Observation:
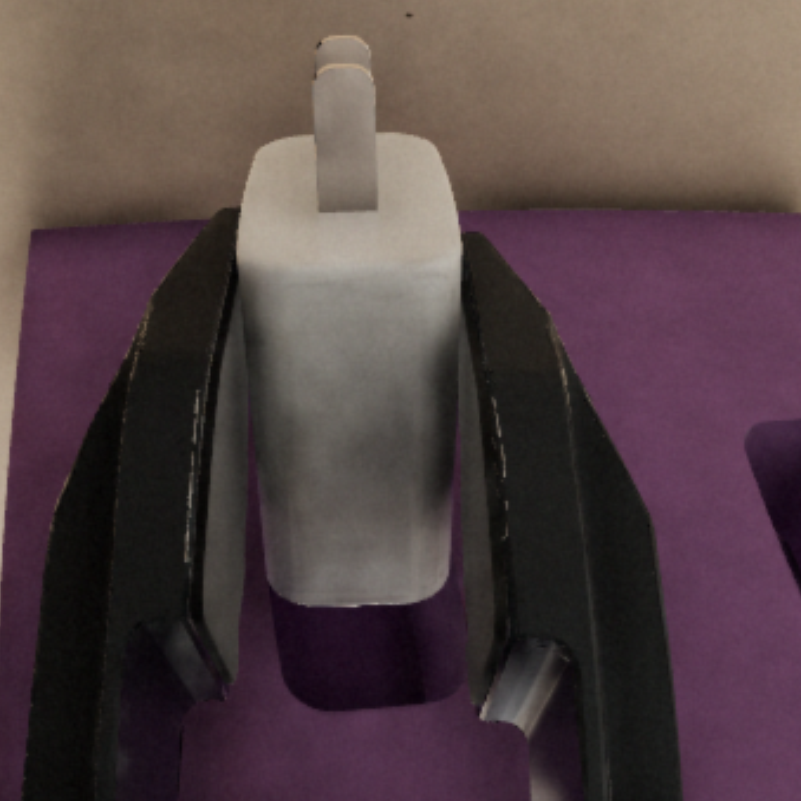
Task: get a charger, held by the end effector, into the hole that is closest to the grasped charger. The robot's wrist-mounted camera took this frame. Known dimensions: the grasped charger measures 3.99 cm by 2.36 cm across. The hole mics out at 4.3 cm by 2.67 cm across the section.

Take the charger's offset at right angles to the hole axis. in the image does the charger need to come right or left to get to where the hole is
right

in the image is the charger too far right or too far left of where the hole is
too far left

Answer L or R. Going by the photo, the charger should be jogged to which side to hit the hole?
R

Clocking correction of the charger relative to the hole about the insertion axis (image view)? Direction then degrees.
CCW 8 deg

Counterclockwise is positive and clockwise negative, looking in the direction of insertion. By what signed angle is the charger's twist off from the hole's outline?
-8°

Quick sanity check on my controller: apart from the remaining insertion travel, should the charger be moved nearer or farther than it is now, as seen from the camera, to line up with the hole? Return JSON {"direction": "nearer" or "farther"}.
{"direction": "nearer"}

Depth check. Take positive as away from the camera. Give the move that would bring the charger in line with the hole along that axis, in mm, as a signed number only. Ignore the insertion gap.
-3.4

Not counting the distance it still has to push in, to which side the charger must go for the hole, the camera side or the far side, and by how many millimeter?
To the camera side, 3.4 mm.

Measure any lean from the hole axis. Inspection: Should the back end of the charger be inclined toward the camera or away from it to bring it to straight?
The back end should be inclined 16° toward the camera.

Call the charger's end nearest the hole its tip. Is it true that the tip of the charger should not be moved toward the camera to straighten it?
Yes

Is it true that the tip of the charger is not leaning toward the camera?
No

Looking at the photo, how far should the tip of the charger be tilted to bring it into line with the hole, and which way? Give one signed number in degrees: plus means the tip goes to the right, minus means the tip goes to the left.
-8°
